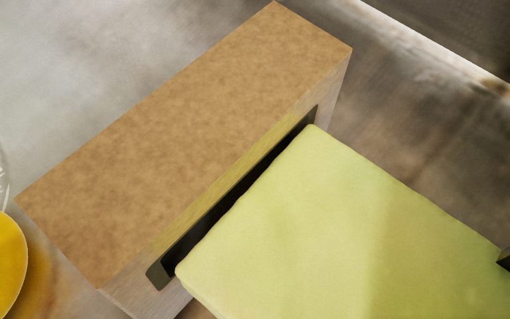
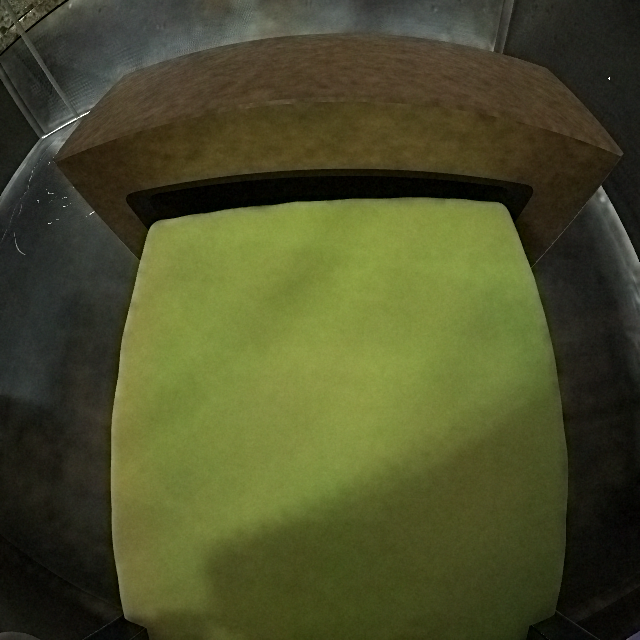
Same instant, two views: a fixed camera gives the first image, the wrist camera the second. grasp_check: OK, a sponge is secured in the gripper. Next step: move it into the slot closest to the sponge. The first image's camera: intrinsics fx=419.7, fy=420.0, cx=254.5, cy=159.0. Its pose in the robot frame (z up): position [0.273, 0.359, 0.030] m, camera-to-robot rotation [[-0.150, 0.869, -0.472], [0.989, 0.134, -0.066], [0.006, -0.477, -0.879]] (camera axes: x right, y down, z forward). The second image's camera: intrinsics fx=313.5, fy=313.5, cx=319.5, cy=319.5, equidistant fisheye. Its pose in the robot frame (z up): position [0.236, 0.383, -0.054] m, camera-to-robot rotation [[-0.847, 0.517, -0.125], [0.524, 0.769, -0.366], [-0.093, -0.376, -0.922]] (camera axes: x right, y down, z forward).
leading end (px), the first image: (246,199)
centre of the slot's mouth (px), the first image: (241,193)
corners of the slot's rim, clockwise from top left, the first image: (159,260), (309,113), (301,146), (170,279)
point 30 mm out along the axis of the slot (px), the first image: (311,251)
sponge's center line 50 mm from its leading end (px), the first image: (370,295)
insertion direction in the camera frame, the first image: [-0.75, -0.58, 0.31]
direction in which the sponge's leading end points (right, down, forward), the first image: [-0.77, -0.57, 0.29]
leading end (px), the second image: (327,229)
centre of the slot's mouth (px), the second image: (327,217)
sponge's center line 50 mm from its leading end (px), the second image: (335,508)
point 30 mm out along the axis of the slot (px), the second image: (325,368)
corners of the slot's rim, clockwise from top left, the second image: (145,195), (512,188), (474,252), (186,255)
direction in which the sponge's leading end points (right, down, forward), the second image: [-0.02, -0.93, 0.37]
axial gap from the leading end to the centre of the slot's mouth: 2.0 mm
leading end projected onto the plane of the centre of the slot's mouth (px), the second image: (327,222)
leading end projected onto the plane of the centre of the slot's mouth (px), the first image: (241,195)
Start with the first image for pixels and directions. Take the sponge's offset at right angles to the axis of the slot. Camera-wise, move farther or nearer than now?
Nearer
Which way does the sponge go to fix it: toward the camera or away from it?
Toward the camera, 1.5 mm.
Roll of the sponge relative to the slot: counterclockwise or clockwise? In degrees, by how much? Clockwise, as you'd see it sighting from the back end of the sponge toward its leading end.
counterclockwise, 1°
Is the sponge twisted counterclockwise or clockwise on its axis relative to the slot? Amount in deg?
counterclockwise, 1°
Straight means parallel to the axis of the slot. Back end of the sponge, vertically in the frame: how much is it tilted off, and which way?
2°, up
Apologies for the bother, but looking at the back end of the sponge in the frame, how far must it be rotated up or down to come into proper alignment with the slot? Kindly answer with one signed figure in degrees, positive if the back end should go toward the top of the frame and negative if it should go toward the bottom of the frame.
-2°
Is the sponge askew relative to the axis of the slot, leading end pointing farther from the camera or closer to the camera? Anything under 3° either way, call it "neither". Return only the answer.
neither
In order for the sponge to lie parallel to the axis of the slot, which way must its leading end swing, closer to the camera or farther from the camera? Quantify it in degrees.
farther, 1°
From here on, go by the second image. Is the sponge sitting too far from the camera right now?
Yes
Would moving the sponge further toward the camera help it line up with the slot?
Yes
